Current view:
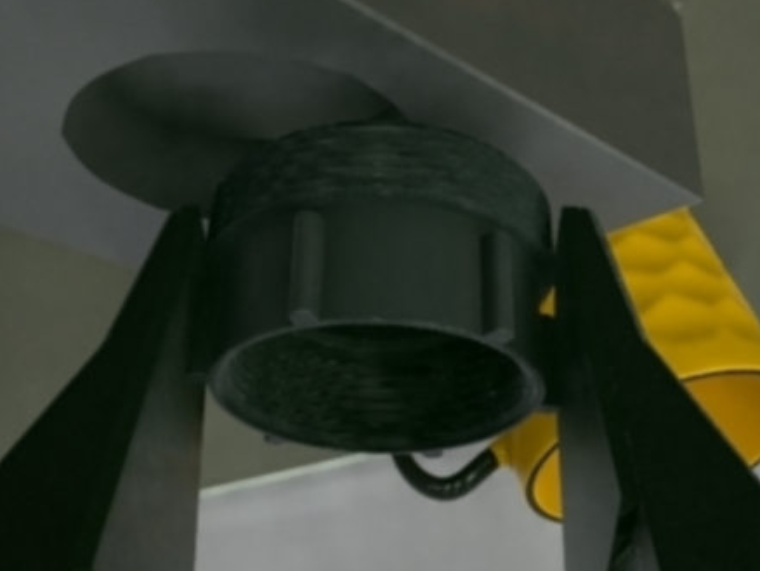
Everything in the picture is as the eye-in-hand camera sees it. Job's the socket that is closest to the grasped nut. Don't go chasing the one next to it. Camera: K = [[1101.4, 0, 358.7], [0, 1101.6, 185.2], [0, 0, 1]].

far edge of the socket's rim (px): (248, 224)
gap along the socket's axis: 12 mm
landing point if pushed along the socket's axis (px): (380, 153)
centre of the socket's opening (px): (243, 149)
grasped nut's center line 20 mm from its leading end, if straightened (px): (377, 330)
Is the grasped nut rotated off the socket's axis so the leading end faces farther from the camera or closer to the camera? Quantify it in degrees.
7° farther
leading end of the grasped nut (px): (379, 217)
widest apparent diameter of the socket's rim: 360 px
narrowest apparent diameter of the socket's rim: 171 px
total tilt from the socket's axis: 7°
